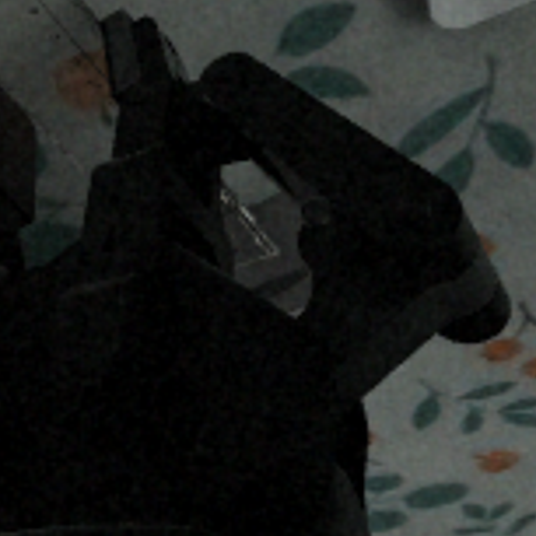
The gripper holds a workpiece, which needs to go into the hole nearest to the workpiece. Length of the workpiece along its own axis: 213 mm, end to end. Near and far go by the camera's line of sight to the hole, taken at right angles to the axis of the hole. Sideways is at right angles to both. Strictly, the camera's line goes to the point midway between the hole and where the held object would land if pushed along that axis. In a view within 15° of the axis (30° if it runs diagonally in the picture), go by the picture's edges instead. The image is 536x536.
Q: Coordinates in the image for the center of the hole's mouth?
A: (255, 295)
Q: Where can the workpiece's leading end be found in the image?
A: (232, 268)
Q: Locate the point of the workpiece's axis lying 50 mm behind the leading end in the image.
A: (163, 188)
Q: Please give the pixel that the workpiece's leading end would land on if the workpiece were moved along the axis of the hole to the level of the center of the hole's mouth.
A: (234, 270)
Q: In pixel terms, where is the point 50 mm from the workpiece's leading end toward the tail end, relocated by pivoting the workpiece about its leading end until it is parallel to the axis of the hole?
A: (163, 186)
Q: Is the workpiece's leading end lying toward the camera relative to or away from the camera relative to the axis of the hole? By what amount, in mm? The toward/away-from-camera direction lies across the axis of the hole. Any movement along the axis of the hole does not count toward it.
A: away, 13.4 mm
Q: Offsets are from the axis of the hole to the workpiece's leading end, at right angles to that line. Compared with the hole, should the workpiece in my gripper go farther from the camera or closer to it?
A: It should go closer to the camera.
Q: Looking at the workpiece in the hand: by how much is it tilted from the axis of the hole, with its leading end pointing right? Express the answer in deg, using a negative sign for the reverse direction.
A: 1
